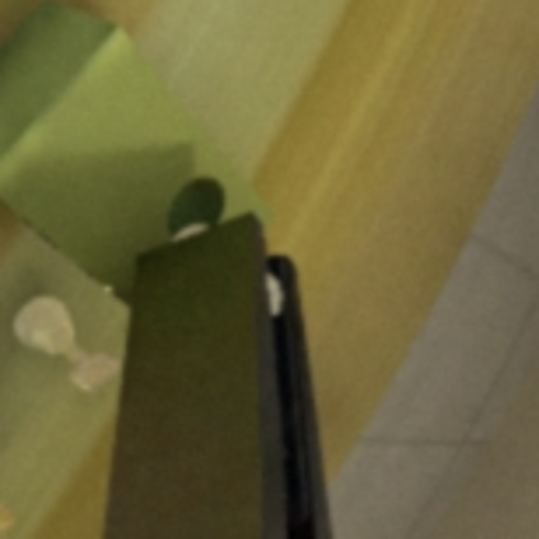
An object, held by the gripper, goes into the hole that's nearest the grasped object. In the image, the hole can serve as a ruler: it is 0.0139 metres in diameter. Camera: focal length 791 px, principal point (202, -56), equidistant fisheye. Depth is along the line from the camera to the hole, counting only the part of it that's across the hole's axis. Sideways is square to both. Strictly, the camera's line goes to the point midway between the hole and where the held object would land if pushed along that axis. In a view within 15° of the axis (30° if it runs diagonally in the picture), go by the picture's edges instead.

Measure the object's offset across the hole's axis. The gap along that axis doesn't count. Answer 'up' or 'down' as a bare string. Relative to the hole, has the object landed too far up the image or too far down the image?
down

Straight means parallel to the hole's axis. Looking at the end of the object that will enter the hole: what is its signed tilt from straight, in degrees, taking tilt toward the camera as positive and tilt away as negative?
-8°

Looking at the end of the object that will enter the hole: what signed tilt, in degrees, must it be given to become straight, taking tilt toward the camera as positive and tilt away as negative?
8°
